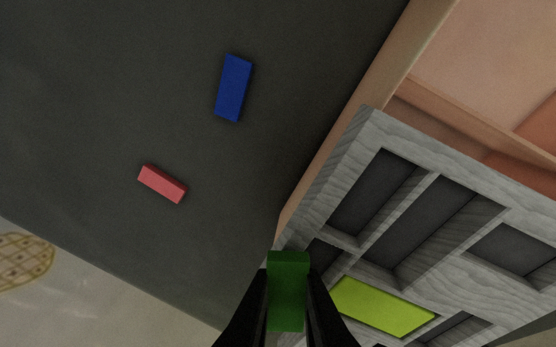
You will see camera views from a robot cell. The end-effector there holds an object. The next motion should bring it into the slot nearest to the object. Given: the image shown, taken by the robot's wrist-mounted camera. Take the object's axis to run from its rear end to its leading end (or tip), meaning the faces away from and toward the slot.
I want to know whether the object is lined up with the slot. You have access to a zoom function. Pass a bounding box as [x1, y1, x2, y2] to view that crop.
[220, 130, 420, 330]
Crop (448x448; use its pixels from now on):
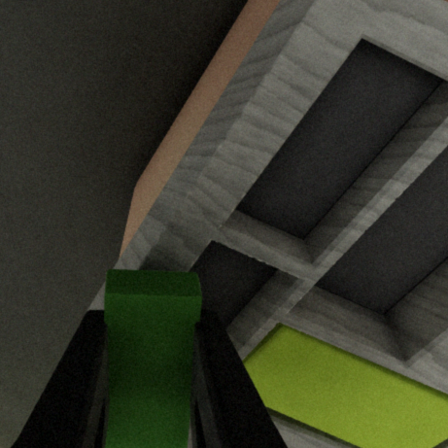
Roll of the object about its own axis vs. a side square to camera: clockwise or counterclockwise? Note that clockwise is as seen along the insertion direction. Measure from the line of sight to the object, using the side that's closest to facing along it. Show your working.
Across its leading end, its midline runs from (105, 347) to (190, 350)
Square to the camera, that would run from (105, 350) to (190, 348)
So it's rolled about 4° clockwise
Answer: clockwise
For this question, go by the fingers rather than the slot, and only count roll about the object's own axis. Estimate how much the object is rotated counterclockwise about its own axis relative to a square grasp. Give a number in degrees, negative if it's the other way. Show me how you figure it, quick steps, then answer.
Across its leading end, its midline runs from (105, 347) to (190, 350)
Square in the fingers, that would run from (105, 348) to (190, 349)
So it's rolled about 2° clockwise
Answer: -2
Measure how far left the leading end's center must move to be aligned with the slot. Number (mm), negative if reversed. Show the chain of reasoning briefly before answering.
Leading end at (147, 349), slot at (204, 323)
Gap along the axis ≈ 7.8 mm
Pushed straight in, it lands at (150, 318)
Its miss has a component of 54.8 px left
Scale that way ≈ 4.24 px/mm
Offset = 54.8 / 4.24 = 12.9 mm
Answer: -12.9
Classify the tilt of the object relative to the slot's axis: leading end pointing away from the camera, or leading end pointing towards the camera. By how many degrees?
away, 8 degrees
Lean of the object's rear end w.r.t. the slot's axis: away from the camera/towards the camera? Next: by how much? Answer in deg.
towards, 8 degrees
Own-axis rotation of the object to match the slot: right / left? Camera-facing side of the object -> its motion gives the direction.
right
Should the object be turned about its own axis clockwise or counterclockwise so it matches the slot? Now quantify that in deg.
clockwise, 23 degrees
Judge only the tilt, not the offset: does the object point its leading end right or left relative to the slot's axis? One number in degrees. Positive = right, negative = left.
-6
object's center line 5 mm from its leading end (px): (148, 369)
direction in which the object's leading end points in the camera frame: [0.01, -0.30, 0.95]
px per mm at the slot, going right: 4.3
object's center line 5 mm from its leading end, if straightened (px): (146, 371)
